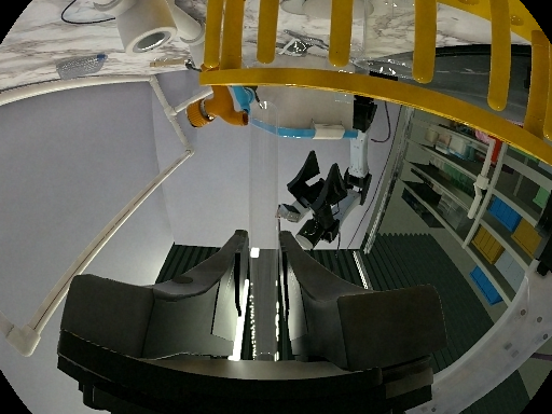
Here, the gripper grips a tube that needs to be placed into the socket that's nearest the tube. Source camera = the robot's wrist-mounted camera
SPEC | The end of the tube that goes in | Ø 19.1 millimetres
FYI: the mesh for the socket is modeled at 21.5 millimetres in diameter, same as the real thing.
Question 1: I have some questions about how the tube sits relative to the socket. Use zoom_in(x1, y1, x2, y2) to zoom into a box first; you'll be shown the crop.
zoom_in(200, 50, 360, 210)
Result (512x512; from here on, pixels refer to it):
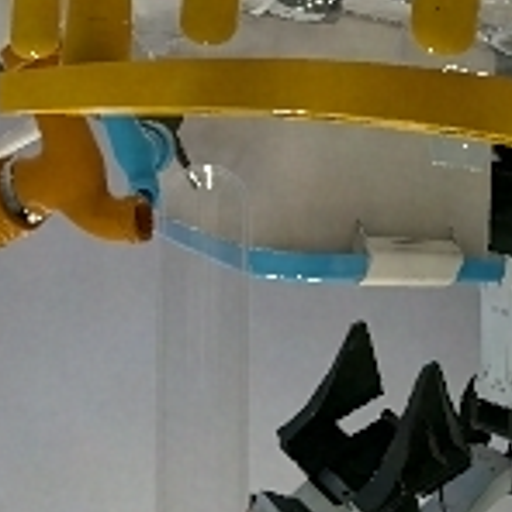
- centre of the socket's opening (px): [177, 111]
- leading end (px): [204, 167]
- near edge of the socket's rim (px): [176, 109]
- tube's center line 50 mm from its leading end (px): [202, 395]
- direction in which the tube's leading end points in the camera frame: [0.00, -1.00, -0.07]
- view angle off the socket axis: 88°
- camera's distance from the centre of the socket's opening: 15.6 cm
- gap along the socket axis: 12.3 mm
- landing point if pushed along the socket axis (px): [207, 112]
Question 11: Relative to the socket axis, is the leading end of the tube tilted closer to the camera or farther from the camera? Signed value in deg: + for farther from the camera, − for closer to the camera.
26
